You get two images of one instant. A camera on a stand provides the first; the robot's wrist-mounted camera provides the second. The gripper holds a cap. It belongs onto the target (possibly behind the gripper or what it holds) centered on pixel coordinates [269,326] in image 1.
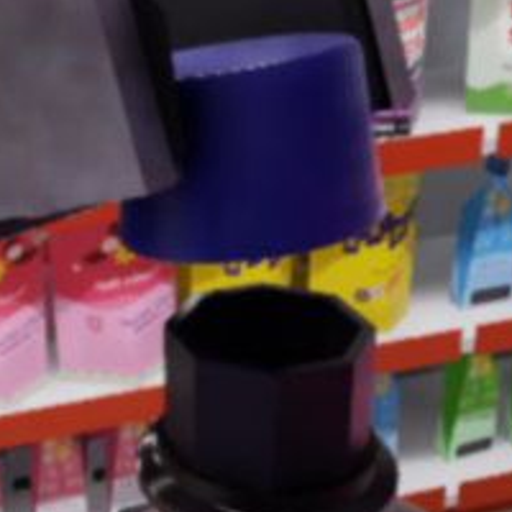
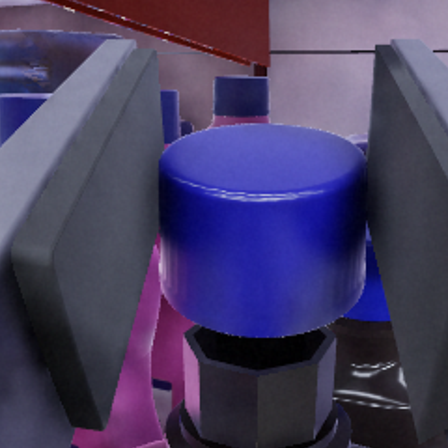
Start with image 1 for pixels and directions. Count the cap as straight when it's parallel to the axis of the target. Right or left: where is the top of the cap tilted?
left

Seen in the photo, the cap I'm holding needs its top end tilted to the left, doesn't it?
No

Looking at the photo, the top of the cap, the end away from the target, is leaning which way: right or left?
left

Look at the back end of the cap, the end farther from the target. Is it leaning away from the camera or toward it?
Away

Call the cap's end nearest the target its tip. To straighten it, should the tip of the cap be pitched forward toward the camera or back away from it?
The tip should be pitched back away from the camera.

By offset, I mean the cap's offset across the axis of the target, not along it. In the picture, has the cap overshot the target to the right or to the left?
It has overshot to the left.

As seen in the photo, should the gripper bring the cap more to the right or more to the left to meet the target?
It should bring it more to the right.

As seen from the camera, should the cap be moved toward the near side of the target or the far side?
near

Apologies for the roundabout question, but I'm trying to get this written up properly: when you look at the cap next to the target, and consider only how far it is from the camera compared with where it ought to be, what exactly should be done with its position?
Move it closer to the camera

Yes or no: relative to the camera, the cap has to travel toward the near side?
Yes
